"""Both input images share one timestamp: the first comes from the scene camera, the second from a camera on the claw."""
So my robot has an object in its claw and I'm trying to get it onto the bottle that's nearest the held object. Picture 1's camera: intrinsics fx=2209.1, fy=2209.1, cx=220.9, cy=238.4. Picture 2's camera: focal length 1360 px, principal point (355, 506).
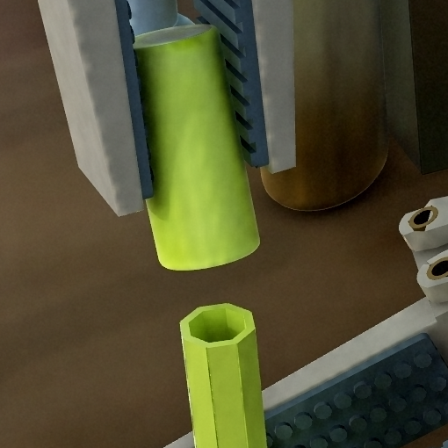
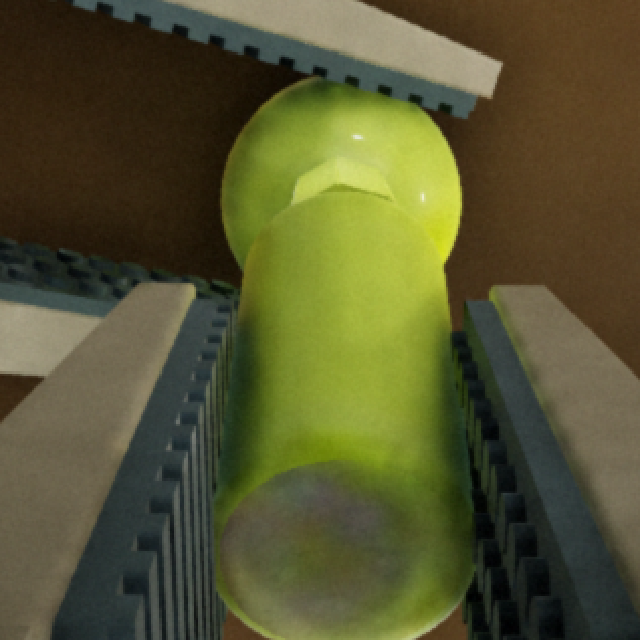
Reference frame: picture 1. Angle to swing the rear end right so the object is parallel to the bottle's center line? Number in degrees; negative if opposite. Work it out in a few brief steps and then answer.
Leading end at (210, 255)
30 mm back along its center line: (173, 76)
If it were straight, that would be at (192, 94)
The difference has a component of 16.8 px left
At about 6.37 px/mm, that's 16.8 / 6.37 = 2.6 mm
Its rear end leans asin(2.6 / 30) = 5° that way, so its leading end points right
So: 5
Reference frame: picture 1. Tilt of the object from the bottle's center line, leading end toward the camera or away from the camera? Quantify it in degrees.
Toward, 19 degrees
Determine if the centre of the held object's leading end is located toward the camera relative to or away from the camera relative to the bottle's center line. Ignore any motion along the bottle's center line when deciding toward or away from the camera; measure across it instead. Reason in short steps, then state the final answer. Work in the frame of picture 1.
Leading end at (210, 255), bottle at (217, 325)
Gap along the axis ≈ 13.5 mm
Pushed straight on, it lands at (218, 322)
Its miss has a component of 2.1 px away from the camera
Scale that way ≈ 3.49 px/mm
Offset = 2.1 / 3.49 = 0.6 mm
So: Away
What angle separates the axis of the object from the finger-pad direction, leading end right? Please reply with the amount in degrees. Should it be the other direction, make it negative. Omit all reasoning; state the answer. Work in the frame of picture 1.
0
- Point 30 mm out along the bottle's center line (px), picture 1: (199, 171)
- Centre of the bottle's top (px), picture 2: (346, 253)
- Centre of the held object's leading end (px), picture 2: (344, 280)
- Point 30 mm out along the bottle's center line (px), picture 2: (353, 308)
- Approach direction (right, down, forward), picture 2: [-0.02, -0.31, 0.95]
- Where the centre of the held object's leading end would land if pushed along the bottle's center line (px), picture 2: (341, 258)
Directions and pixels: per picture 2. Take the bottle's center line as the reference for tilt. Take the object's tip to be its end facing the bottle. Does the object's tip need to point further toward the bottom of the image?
Yes
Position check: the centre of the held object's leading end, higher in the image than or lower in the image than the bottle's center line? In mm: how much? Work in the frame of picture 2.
Lower, 0.5 mm
